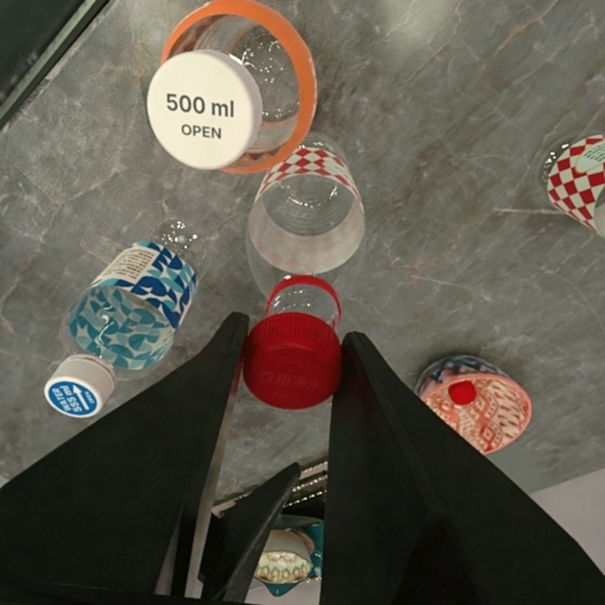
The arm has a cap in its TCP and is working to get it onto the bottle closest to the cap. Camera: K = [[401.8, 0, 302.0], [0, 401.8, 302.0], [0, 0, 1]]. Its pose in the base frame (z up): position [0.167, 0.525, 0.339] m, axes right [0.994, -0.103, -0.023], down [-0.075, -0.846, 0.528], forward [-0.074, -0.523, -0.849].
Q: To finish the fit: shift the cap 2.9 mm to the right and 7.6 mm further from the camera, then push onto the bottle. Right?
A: No. Swing the cap's rear end 3° nearer to the camera, pivoting on its leading end. Then make that move, and guide it straight on.
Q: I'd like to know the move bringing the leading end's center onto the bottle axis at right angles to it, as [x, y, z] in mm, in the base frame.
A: [1.7, -8.0, 0.0]
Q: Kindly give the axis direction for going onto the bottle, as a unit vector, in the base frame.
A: [0.00, 0.00, -1.00]
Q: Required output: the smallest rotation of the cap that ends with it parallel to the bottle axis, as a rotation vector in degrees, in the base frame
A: [-4, 0, 0]
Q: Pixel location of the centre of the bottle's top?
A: (302, 332)
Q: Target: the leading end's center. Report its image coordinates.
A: (293, 349)
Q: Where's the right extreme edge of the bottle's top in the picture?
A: (337, 334)
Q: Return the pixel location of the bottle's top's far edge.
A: (301, 359)
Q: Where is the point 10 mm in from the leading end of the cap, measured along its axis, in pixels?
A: (291, 373)
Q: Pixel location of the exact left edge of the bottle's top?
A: (268, 331)
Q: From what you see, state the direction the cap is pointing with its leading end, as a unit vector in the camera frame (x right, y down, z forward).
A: [0.02, -0.58, 0.82]
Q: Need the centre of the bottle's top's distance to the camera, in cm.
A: 14.2 cm
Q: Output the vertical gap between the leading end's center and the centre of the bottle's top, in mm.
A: 19.2 mm
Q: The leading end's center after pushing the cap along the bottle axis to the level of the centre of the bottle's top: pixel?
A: (295, 314)
